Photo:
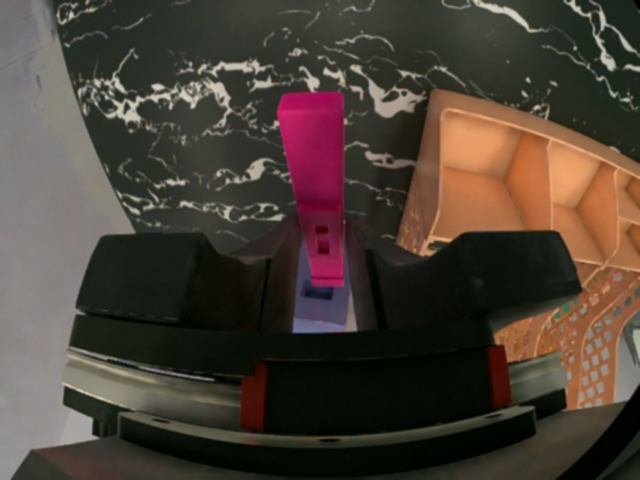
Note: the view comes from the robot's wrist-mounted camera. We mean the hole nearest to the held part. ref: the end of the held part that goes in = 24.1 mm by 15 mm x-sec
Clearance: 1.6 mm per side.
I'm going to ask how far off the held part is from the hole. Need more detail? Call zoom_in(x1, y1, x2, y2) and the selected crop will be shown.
zoom_in(230, 160, 410, 340)
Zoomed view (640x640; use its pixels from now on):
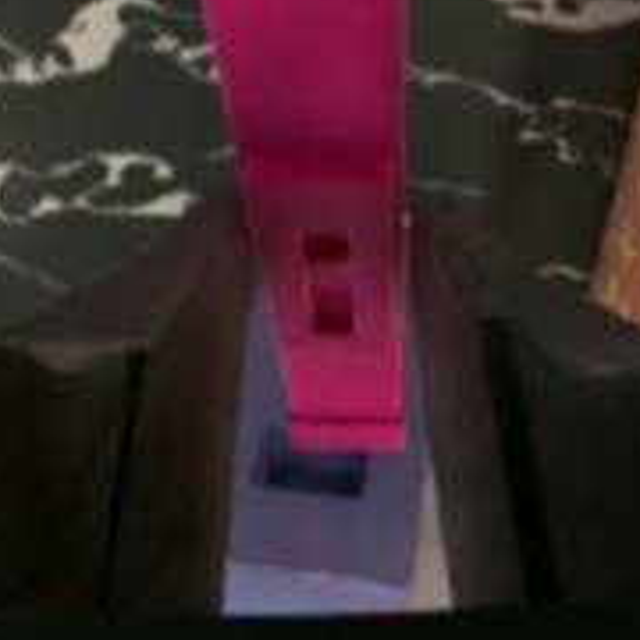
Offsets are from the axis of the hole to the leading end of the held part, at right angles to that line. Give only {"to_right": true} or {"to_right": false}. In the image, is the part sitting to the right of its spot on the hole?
{"to_right": true}
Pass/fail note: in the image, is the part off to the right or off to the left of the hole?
Off to the right
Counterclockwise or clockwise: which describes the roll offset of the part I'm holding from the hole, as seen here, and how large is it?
Counterclockwise, 6°.
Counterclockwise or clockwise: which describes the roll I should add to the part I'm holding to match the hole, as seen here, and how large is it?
Clockwise, 6°.
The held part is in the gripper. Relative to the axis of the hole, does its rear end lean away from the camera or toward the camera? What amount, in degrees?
13° toward
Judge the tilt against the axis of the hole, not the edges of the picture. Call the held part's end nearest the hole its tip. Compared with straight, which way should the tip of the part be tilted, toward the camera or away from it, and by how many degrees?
Toward the camera, 13°
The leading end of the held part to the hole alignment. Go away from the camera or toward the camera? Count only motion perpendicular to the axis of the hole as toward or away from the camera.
away
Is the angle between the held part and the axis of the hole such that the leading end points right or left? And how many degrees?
1° right
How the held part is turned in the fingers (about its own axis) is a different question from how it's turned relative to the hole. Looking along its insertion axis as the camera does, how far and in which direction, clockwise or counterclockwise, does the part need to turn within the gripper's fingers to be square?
It needs to turn 4° counterclockwise in the fingers.
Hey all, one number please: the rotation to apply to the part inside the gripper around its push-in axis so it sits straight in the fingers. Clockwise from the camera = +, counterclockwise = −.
-4°
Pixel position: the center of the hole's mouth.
[310, 460]
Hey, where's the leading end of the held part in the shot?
[349, 420]
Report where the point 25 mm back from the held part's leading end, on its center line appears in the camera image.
[345, 372]
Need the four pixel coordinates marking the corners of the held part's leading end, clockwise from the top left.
[297, 387], [405, 390], [403, 454], [292, 450]
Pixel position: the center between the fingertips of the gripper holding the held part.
[328, 178]
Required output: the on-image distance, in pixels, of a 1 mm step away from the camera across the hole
3.5
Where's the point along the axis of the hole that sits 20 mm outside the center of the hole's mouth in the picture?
[305, 412]
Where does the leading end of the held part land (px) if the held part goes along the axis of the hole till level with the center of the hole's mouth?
[352, 473]
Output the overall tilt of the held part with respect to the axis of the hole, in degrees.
13
